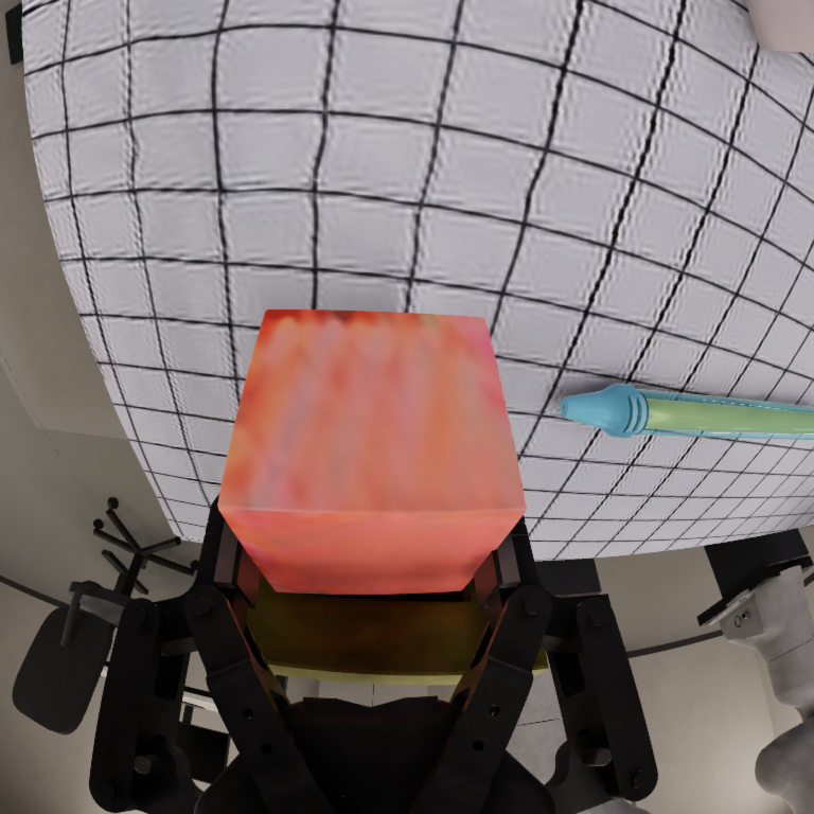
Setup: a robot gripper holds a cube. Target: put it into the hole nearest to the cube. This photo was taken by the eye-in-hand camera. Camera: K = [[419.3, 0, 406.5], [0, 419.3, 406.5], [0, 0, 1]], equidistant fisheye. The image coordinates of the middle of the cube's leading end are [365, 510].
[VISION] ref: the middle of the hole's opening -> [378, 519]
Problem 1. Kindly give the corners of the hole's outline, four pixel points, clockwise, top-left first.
[303, 448], [460, 458], [475, 601], [275, 591]

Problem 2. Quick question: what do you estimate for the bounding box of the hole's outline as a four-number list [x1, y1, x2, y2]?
[275, 448, 475, 601]

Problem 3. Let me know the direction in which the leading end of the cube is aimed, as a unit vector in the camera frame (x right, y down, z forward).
[-0.10, 0.65, 0.76]

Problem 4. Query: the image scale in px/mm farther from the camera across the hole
2.0

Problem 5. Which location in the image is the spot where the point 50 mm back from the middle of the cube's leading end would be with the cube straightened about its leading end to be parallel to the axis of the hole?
[366, 421]

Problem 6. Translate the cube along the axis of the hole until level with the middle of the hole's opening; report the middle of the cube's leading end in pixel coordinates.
[365, 518]

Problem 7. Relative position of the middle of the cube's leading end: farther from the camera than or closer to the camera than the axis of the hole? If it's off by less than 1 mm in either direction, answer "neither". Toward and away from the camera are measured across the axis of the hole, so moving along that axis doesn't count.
neither

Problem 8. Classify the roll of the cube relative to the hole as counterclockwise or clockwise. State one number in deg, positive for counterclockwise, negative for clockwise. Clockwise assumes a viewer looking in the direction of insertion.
4

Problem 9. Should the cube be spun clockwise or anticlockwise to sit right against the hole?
clockwise

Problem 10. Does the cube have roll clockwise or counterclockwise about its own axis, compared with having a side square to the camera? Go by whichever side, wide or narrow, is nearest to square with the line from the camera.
Counterclockwise

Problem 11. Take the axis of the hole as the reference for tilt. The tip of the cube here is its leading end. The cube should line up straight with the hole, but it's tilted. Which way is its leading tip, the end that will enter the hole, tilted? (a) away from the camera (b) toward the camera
a
